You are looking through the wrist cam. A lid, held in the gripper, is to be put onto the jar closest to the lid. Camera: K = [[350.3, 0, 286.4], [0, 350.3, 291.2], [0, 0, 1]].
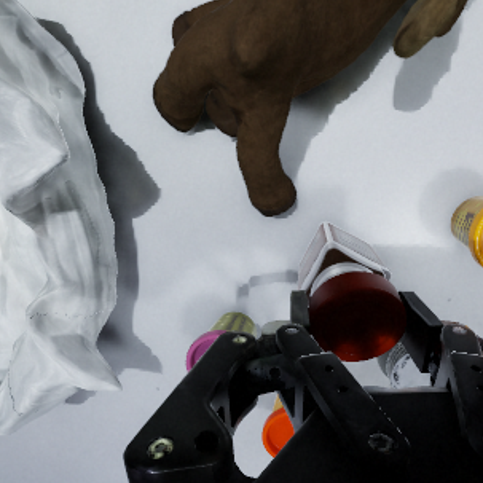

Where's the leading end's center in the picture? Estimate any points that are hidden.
(352, 309)
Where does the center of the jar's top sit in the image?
(348, 307)
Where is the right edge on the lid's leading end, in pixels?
(399, 297)
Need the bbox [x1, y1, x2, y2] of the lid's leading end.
[306, 270, 399, 343]
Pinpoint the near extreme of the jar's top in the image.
(338, 272)
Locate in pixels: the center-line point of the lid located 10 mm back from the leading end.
(356, 323)
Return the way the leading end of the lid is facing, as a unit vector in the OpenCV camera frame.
[-0.02, -0.59, 0.81]
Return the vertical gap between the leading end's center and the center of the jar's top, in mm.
8 mm
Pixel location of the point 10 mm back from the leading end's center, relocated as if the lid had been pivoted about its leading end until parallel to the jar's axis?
(355, 318)
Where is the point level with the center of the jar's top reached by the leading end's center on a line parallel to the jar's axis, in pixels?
(350, 303)
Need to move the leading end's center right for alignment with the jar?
no
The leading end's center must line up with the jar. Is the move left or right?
left
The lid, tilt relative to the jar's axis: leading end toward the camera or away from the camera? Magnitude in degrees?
toward, 16°
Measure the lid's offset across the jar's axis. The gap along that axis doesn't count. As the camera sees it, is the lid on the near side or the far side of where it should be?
the near side
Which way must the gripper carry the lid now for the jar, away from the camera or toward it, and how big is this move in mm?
Away from the camera, 2 mm.
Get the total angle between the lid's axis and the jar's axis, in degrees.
16°
